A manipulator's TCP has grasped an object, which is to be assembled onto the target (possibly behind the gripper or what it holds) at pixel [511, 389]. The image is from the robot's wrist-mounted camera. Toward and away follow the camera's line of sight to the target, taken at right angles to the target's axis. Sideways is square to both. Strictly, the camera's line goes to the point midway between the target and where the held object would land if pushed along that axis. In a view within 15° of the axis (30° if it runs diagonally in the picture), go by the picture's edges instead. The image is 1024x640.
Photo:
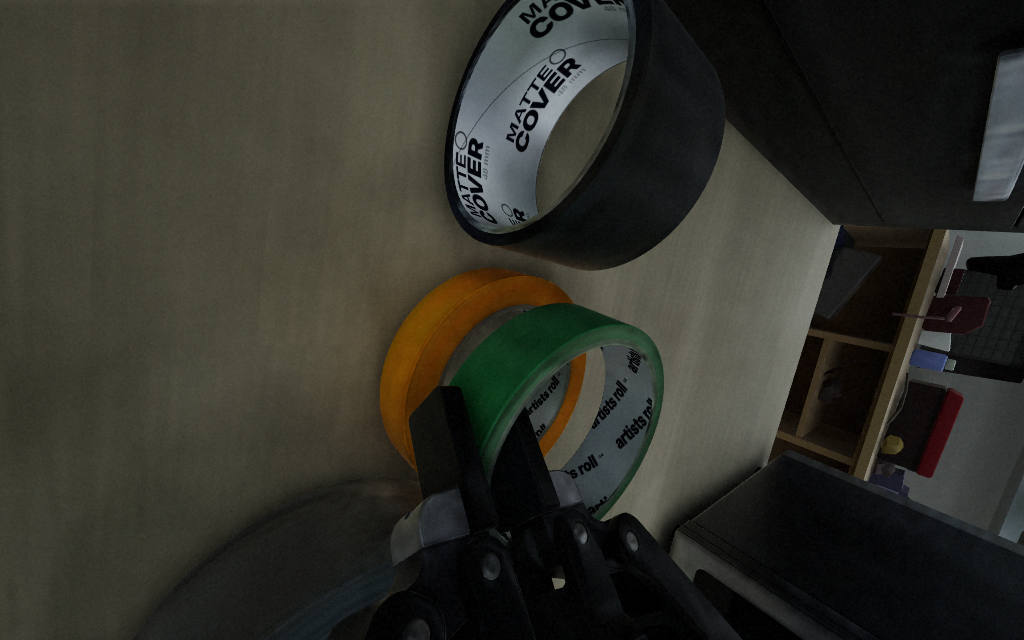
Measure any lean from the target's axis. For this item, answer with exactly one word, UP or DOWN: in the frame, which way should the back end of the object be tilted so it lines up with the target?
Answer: UP
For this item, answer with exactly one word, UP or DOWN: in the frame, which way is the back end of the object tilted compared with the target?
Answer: DOWN
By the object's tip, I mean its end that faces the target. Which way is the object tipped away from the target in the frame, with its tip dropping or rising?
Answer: rising
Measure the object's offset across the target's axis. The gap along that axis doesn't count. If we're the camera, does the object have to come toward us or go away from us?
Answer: away from us
